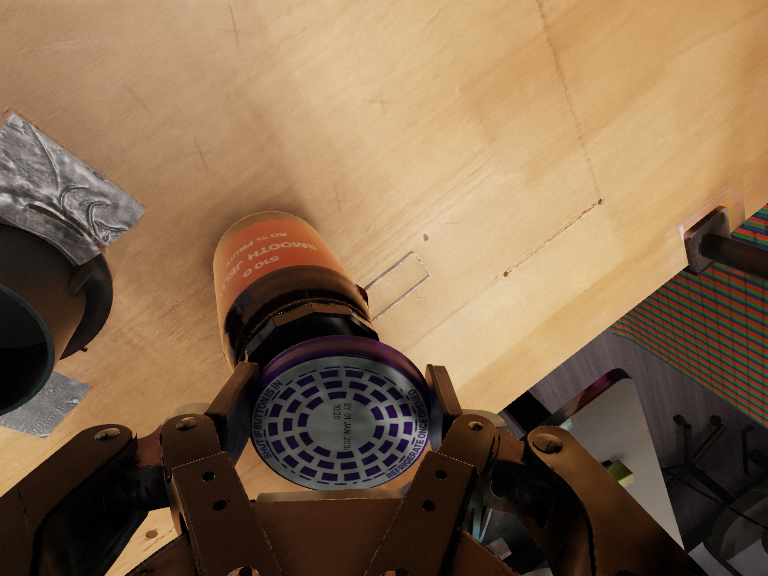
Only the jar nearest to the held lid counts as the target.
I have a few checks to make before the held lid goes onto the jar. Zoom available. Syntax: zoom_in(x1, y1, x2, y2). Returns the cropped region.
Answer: zoom_in(230, 280, 500, 550)
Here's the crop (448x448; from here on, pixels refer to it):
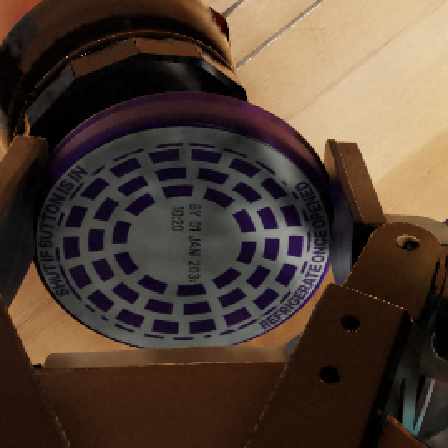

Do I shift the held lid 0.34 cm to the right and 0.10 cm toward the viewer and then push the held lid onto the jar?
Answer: Not yet. That move goes the wrong way. Swing the held lid's tail end 17.0° to the right and 6.0° away from the viewer, pivoting on its leading end. Shift the held lid 0.34 cm to the left and 0.10 cm toward the viewer. Then guide it straight on.
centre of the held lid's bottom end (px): (186, 217)
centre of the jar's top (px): (145, 158)
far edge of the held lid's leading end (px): (223, 320)
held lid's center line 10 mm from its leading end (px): (184, 249)
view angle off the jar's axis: 38.9°
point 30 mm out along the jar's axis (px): (178, 239)
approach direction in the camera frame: [-0.36, -0.42, 0.83]
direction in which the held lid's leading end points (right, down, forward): [-0.06, -0.43, 0.90]

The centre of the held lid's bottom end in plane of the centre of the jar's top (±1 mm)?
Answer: no
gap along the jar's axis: 2.39 cm
